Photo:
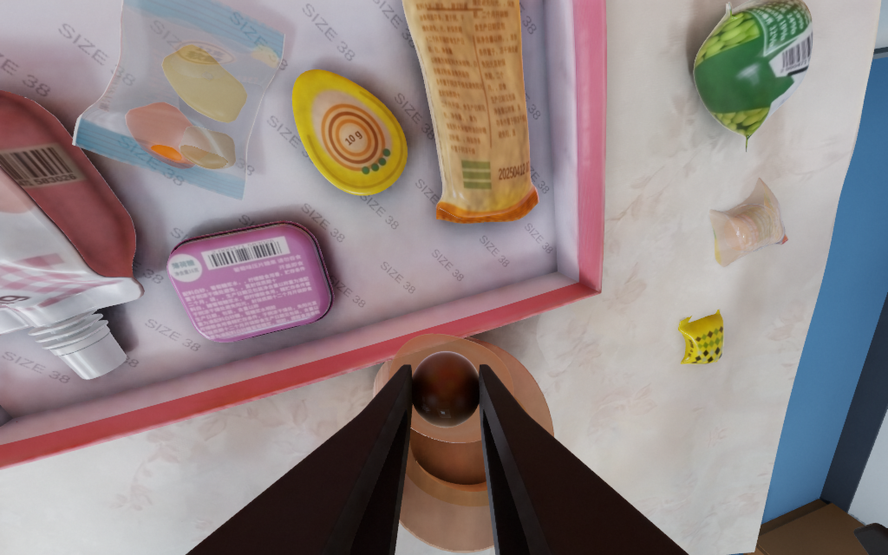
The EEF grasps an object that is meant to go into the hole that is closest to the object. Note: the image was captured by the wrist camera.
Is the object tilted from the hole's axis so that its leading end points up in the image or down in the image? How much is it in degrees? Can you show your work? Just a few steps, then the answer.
Leading end at x=450, y=383
10 mm back along its center line: x=450, y=385
If it were straight, that would be at x=456, y=382
The difference has a component of 2.8 px down in the image
At about 2.92 px/mm, that's 2.8 / 2.92 = 1.0 mm
Its rear end leans asin(1.0 / 10) = 6° that way, so its leading end points up in the image
Answer: 6° up

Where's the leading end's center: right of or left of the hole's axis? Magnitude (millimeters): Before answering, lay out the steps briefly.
Leading end at x=450, y=383, hole at x=467, y=432
Gap along the axis ≈ 21.0 mm
Pushed straight in, it lands at x=441, y=385
Its miss has a component of 26.2 px left
Scale that way ≈ 2.16 px/mm
Offset = 26.2 / 2.16 = 12.1 mm
Answer: 12.1 mm left

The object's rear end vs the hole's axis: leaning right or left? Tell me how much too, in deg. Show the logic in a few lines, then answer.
Leading end at x=450, y=383
10 mm back along its center line: x=450, y=385
If it were straight, that would be at x=456, y=382
The difference has a component of 5.6 px left
At about 2.69 px/mm, that's 5.6 / 2.69 = 2.1 mm
Its rear end leans asin(2.1 / 10) = 12° that way, so its leading end points right
Answer: 12° left

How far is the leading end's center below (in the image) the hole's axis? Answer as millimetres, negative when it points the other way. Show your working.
Leading end at x=450, y=383, hole at x=467, y=432
Gap along the axis ≈ 21.0 mm
Pushed straight in, it lands at x=441, y=385
Its miss has a component of 46.9 px up in the image
Scale that way ≈ 2.42 px/mm
Offset = 46.9 / 2.42 = 19.4 mm
Answer: -19.4
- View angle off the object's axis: 3°
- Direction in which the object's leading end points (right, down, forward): [0.02, 0.29, 0.96]
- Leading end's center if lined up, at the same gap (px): x=482, y=438
